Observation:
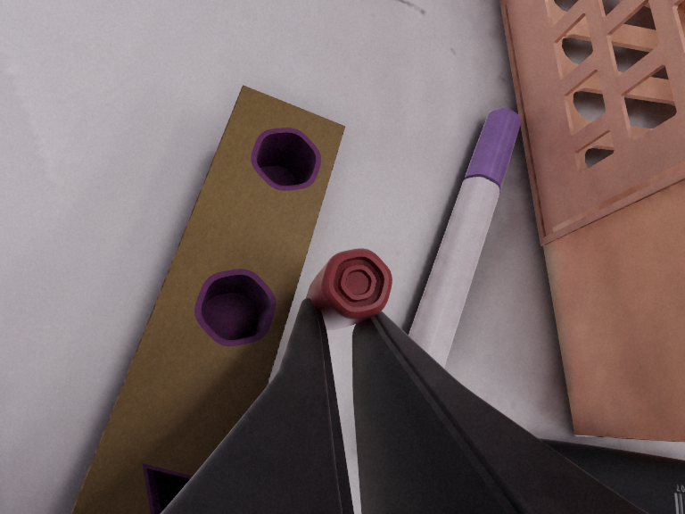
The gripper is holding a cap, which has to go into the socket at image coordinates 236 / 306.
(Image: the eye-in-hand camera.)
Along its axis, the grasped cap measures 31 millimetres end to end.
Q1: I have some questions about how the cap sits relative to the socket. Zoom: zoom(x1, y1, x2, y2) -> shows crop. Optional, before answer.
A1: zoom(120, 114, 520, 514)
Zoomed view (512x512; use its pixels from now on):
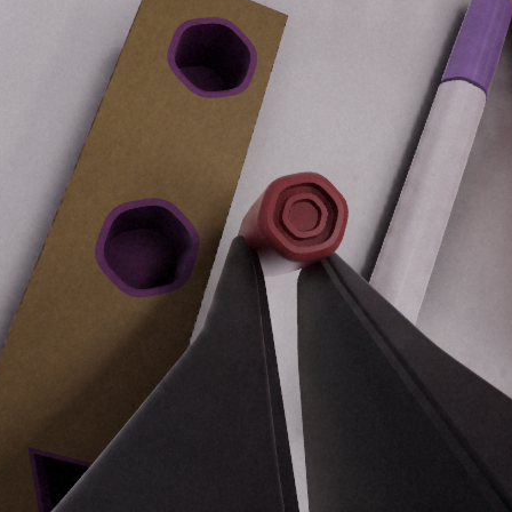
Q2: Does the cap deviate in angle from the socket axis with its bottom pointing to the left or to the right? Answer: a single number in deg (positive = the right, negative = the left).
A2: 7
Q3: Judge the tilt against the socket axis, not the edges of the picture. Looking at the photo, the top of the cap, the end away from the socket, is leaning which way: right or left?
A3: left
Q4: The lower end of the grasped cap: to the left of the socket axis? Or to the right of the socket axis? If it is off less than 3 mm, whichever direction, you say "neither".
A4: Right
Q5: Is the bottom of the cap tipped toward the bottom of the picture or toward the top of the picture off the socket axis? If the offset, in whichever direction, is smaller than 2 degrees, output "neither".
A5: Up
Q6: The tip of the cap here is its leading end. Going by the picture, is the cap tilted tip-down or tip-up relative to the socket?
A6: tip-up
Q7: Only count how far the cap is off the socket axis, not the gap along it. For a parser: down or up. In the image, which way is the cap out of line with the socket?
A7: up
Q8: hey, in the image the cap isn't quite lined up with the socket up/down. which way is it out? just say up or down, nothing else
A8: up
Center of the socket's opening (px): [148, 246]
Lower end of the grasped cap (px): [273, 240]
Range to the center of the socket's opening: 11.2 cm
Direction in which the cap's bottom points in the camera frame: [-0.15, 0.19, 0.97]
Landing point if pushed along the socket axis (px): [268, 243]
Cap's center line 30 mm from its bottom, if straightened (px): [334, 194]
